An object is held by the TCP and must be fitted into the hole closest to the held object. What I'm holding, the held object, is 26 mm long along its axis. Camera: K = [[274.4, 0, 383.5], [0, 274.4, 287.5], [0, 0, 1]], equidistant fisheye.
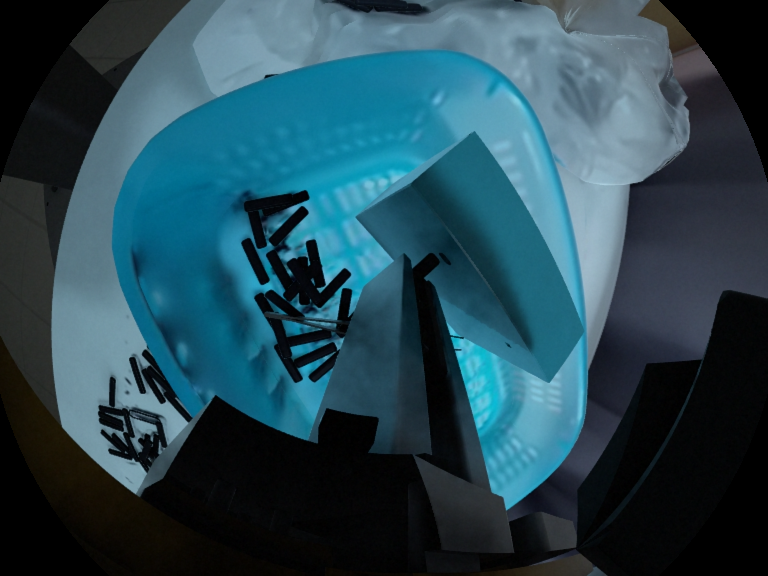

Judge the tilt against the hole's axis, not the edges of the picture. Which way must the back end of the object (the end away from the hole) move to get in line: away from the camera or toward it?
Toward it
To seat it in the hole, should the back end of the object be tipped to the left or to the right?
right
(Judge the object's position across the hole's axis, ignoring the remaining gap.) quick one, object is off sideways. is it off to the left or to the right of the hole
to the left
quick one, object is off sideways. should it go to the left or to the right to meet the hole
to the right
